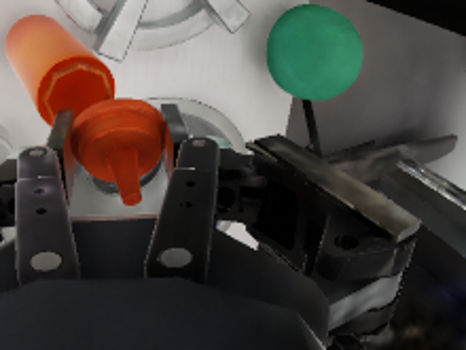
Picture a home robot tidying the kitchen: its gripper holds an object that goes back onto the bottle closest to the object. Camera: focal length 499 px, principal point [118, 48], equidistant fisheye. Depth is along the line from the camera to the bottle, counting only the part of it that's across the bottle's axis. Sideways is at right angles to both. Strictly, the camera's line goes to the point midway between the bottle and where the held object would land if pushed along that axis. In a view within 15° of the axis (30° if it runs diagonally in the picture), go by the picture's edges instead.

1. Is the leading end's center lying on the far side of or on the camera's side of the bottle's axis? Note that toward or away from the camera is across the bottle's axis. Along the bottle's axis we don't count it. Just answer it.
far side
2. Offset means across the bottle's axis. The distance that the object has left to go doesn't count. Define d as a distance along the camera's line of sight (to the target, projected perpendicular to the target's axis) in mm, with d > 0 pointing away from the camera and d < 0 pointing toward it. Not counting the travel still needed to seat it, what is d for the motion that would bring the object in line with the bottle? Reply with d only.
-3.9
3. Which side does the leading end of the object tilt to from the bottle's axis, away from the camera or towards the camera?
towards
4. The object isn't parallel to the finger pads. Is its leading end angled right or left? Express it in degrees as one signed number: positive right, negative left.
-4
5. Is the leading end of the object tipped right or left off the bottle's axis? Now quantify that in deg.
right, 18°
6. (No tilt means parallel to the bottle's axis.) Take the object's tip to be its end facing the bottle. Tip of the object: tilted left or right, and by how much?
Right by 18°
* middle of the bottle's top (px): [79, 98]
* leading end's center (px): [117, 133]
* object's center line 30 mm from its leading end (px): [126, 200]
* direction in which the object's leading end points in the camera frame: [-0.09, -0.59, 0.80]
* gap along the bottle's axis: 30.9 mm
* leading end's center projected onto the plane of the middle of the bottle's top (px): [95, 98]
